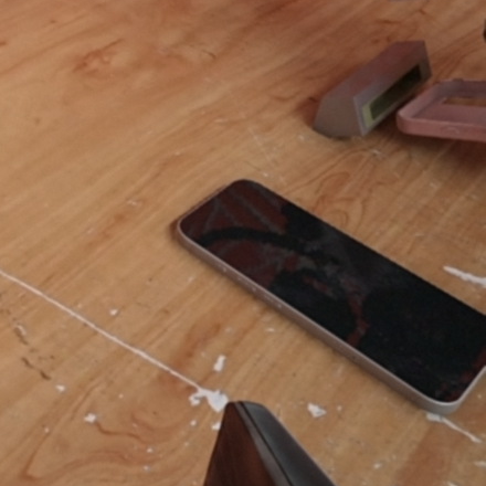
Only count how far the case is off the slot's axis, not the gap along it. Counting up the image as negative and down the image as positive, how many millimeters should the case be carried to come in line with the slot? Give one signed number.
-8.4 mm
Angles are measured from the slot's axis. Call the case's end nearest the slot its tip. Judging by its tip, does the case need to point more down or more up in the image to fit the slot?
down
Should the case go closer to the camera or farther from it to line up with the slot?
Closer
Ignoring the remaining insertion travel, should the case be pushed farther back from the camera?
No.
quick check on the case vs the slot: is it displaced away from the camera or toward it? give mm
away from the camera, 5.2 mm
